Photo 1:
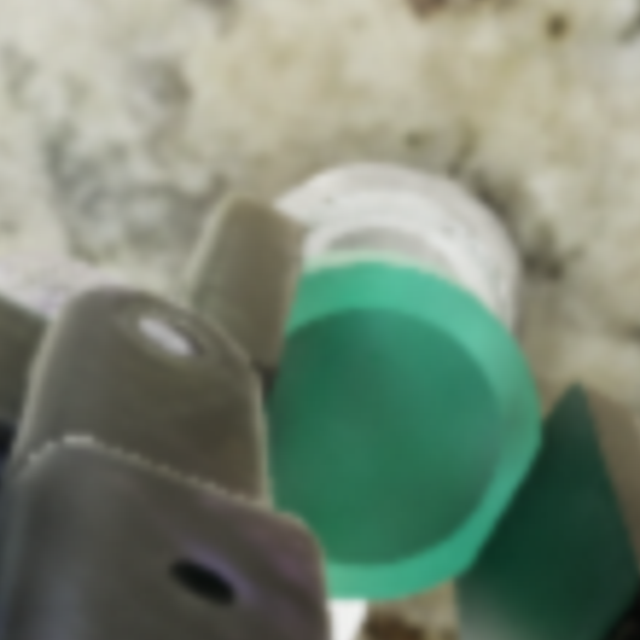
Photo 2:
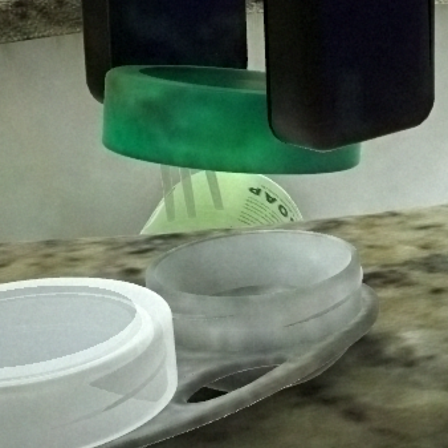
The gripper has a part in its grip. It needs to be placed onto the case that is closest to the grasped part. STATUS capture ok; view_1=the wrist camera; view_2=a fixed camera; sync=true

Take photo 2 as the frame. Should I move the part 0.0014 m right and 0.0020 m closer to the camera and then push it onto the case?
No. That move goes the wrong way. Tilt the part's rear end 9° left and 5° closer to the camera, pivoting on its leading end. Shift the part 0.0014 m right and 0.0020 m farther from the camera. Then slide it straight on.
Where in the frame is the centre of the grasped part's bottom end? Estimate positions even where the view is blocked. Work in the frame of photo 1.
(362, 411)
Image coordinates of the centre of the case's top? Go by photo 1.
(377, 332)
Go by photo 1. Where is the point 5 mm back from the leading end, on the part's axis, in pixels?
(365, 426)
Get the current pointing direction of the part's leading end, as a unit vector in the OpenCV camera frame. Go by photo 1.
[-0.12, -0.23, 0.97]
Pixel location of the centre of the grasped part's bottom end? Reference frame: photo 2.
(234, 152)
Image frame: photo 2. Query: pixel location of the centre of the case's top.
(254, 261)
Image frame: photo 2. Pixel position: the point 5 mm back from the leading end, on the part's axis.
(237, 112)
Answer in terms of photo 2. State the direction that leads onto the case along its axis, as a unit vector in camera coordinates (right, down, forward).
[0.01, 0.96, 0.27]
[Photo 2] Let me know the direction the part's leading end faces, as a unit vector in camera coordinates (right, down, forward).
[-0.11, 0.98, 0.15]
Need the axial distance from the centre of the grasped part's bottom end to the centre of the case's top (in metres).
0.0150 m
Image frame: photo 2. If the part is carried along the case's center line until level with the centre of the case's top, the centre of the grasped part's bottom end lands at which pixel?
(243, 267)
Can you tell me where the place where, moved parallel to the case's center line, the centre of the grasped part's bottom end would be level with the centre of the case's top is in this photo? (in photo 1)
(371, 353)
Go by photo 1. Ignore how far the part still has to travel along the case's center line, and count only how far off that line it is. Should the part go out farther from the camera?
No
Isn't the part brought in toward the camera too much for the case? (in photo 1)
No
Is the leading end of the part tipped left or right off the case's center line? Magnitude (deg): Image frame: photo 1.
Left, 5°
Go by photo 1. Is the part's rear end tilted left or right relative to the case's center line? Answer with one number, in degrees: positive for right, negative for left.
5
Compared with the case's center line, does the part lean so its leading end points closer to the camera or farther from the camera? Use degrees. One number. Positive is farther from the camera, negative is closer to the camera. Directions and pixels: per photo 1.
9
